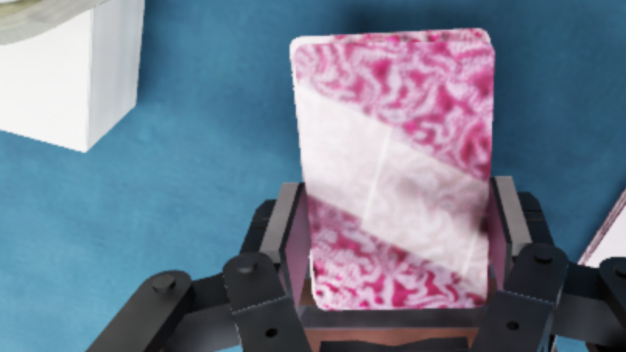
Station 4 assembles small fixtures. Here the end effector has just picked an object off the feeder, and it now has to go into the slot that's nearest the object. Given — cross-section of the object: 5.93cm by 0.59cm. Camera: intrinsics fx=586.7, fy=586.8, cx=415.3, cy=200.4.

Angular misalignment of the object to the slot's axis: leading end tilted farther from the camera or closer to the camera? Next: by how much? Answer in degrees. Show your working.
If it were straight, the object would be seen about 48° from end-on
It's seen about 59° from end-on
Its back end leans 59 - 48 = 11° farther from the camera, so its leading end points closer to the camera
Answer: Closer, 11°
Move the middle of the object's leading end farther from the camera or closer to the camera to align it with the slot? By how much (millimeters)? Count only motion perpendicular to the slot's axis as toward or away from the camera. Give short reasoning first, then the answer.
Leading end at (402, 305), slot at (395, 316)
Gap along the axis ≈ 1.9 mm
Pushed straight in, it lands at (402, 309)
Its miss has a component of 7.3 px farther from the camera
Scale that way ≈ 2.03 px/mm
Offset = 7.3 / 2.03 = 3.6 mm
Answer: Closer, 3.6 mm
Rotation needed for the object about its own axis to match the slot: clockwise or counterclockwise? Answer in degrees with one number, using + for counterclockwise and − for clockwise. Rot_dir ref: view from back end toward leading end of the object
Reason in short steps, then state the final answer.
Across its leading end, its midline runs from (320, 307) to (483, 302)
Matched to the slot, that would run from (321, 306) to (483, 303)
So it's rolled about 1° counterclockwise
Answer: -1
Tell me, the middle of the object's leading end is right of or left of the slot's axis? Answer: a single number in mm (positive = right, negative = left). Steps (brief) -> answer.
Leading end at (402, 305), slot at (395, 316)
Gap along the axis ≈ 1.9 mm
Pushed straight in, it lands at (402, 309)
Its miss has a component of 7.3 px right
Scale that way ≈ 2.95 px/mm
Offset = 7.3 / 2.95 = 2.5 mm
Answer: 2.5
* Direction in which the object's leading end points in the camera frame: [0.03, 0.93, 0.36]
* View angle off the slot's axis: 47°
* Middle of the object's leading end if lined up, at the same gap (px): (394, 312)
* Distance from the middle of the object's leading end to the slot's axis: 4.4 mm
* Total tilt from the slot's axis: 11°
